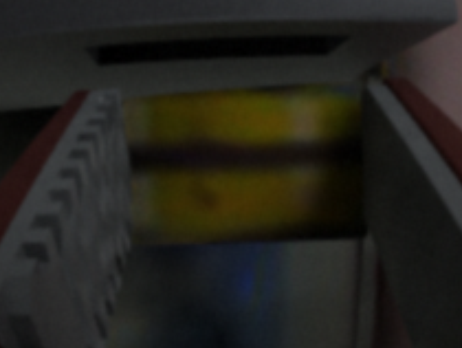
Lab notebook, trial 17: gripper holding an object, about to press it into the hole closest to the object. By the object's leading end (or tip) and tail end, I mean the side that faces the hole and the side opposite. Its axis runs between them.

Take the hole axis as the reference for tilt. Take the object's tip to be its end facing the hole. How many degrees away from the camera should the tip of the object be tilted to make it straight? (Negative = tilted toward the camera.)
3°
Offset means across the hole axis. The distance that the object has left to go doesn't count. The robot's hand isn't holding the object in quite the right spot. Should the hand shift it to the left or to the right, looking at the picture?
It should shift it to the left.
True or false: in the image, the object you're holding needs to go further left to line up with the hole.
True
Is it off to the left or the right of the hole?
right
